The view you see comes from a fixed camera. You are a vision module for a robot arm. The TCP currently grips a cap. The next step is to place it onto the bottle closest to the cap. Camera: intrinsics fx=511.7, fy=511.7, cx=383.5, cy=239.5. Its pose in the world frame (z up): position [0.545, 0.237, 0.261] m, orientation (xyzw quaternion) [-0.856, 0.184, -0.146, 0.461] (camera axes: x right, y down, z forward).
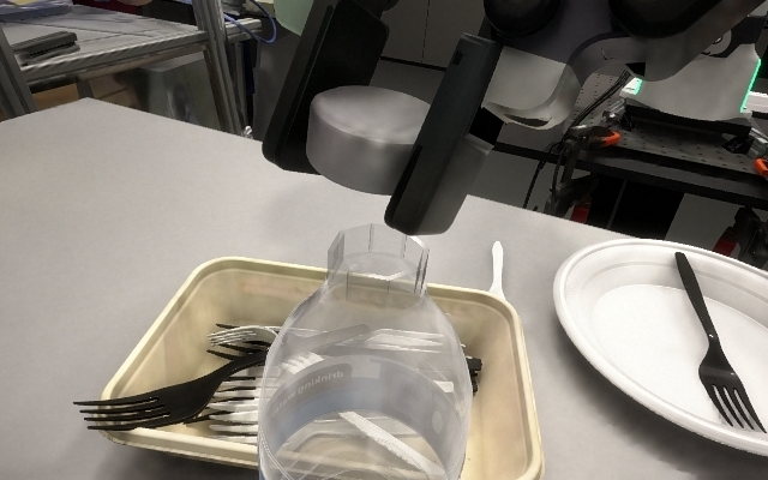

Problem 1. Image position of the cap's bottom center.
(372, 161)

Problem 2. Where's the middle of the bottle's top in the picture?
(379, 249)

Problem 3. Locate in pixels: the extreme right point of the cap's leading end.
(438, 173)

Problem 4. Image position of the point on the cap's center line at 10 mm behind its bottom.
(380, 119)

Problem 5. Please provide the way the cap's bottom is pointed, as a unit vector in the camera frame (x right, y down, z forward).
[-0.18, 0.80, 0.58]

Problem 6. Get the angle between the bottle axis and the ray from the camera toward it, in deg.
57°

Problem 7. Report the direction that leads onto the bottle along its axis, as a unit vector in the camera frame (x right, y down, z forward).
[-0.08, 0.84, 0.53]

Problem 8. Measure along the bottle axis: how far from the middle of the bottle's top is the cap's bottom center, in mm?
20.4 mm

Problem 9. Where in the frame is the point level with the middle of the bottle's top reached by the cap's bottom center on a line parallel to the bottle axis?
(367, 239)

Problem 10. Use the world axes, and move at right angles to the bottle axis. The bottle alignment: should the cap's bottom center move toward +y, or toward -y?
-y

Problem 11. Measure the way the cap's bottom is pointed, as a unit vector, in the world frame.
[-0.06, 0.10, -0.99]

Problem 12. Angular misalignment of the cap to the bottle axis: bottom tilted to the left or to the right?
Left

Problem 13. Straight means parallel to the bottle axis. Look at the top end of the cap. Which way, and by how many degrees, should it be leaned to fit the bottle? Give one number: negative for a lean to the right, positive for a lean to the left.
+6°

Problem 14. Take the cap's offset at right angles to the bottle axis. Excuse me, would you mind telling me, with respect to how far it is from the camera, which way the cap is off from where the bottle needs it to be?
Too far from the camera

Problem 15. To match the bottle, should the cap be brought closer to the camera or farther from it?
Closer

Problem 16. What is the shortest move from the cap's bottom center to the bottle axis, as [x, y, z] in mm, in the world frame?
[1.0, -4.8, 0.0]

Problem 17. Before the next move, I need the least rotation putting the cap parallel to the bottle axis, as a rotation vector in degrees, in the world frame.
[-6, -3, 0]

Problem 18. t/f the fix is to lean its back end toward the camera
false
